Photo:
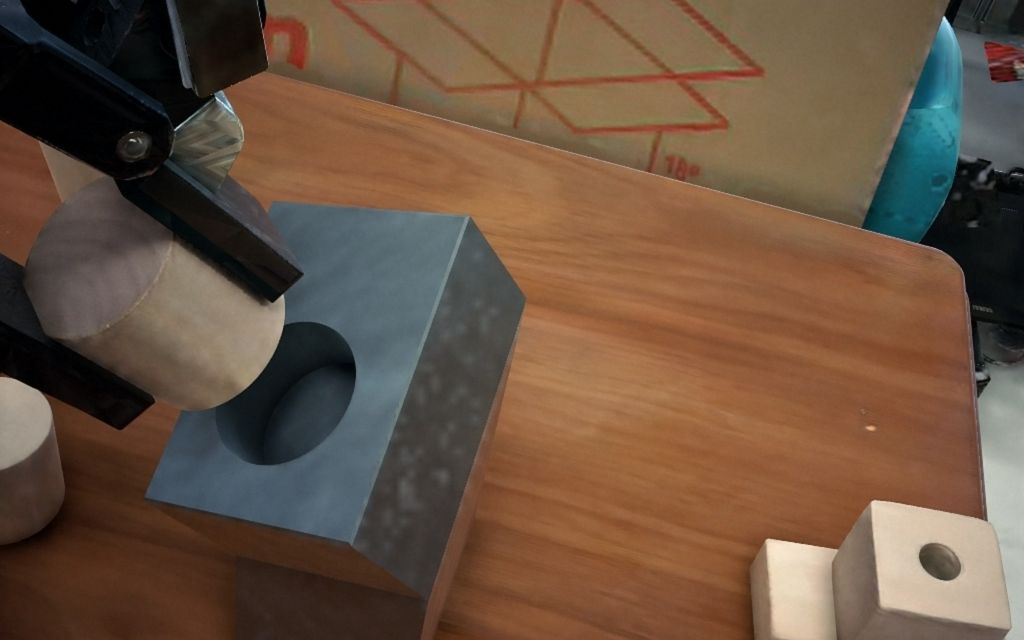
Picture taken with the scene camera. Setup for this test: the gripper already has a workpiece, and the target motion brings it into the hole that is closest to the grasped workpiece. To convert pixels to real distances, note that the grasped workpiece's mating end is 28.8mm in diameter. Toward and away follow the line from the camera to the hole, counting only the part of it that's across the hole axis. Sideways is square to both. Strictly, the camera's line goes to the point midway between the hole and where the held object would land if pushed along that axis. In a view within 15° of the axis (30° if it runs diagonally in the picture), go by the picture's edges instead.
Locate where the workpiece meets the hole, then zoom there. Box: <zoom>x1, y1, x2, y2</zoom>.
<zoom>40, 150, 410, 520</zoom>
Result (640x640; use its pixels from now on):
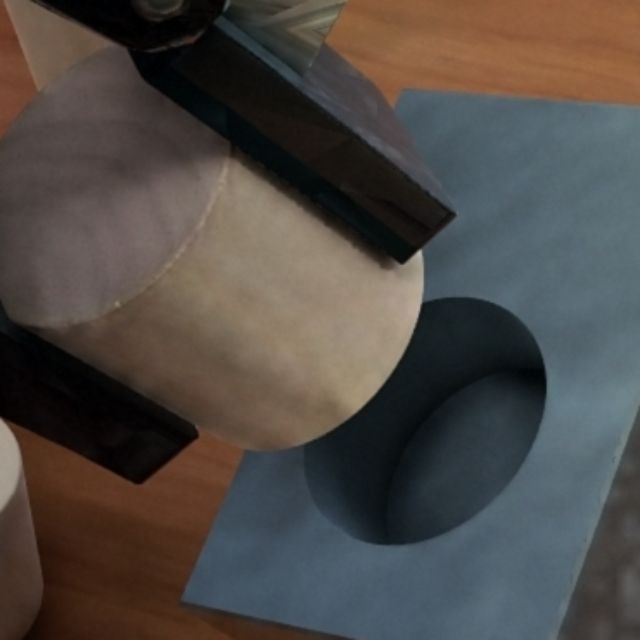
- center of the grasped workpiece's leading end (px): (302, 316)
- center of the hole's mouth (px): (423, 417)
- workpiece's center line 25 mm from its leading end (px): (133, 205)
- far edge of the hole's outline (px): (345, 351)
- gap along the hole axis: 23.7 mm
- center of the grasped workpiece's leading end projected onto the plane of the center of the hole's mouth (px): (420, 417)
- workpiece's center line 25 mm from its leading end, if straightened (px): (150, 187)

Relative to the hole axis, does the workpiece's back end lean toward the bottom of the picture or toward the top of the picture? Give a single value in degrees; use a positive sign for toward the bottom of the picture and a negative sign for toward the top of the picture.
5.1

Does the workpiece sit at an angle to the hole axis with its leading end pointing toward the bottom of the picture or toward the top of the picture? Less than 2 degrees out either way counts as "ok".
up
